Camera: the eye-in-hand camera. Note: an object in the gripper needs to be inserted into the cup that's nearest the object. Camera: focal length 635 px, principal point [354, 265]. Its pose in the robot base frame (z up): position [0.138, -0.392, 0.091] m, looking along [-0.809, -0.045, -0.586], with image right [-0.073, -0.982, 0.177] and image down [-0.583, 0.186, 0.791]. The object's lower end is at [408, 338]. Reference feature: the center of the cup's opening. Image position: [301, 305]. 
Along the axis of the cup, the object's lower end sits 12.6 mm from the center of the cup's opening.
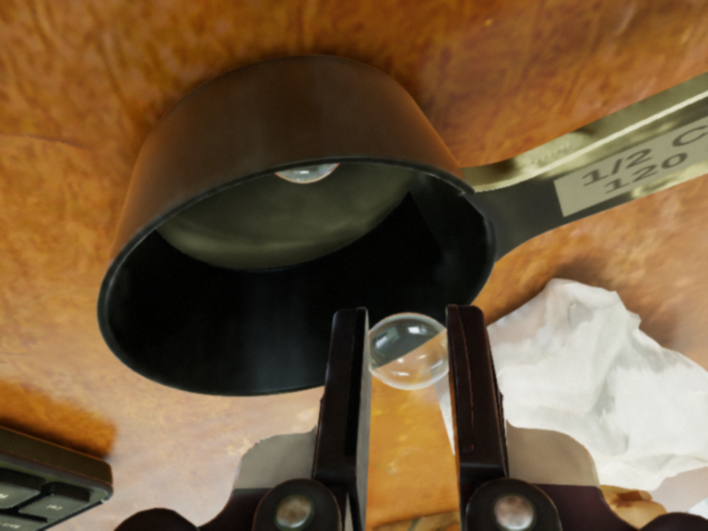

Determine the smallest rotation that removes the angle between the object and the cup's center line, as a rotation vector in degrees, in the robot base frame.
[12, -16, 0]
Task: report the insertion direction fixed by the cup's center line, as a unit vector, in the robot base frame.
[0.00, 0.00, -1.00]
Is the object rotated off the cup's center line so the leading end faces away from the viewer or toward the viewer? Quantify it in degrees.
away, 16°
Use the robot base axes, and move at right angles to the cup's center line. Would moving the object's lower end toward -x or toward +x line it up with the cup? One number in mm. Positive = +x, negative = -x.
0
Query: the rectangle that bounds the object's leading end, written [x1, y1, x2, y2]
[367, 308, 450, 366]
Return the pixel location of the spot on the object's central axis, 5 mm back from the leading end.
[408, 357]
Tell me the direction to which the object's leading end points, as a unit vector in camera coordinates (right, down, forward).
[0.06, -0.63, 0.78]
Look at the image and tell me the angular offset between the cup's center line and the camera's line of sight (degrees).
57°
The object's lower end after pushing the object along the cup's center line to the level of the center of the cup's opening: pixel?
[394, 287]
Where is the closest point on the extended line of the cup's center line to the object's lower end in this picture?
[310, 358]
